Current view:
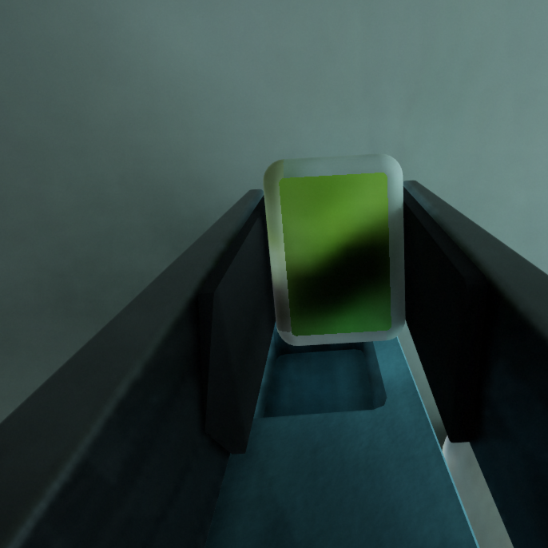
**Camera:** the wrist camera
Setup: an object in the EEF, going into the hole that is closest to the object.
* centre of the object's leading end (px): (338, 297)
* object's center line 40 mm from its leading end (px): (331, 168)
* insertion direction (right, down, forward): [0.06, 0.98, 0.21]
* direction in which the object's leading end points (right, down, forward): [0.06, 0.98, 0.18]
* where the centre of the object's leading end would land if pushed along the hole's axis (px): (340, 325)
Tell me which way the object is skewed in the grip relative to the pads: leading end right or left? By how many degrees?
0 degrees
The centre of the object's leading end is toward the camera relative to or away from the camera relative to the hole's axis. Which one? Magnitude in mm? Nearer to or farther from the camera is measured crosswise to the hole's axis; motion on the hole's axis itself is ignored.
away, 4 mm
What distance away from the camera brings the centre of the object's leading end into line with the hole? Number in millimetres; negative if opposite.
-4
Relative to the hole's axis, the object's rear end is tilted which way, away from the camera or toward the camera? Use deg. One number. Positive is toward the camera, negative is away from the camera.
-1
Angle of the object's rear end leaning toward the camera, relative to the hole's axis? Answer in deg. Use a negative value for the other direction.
-1
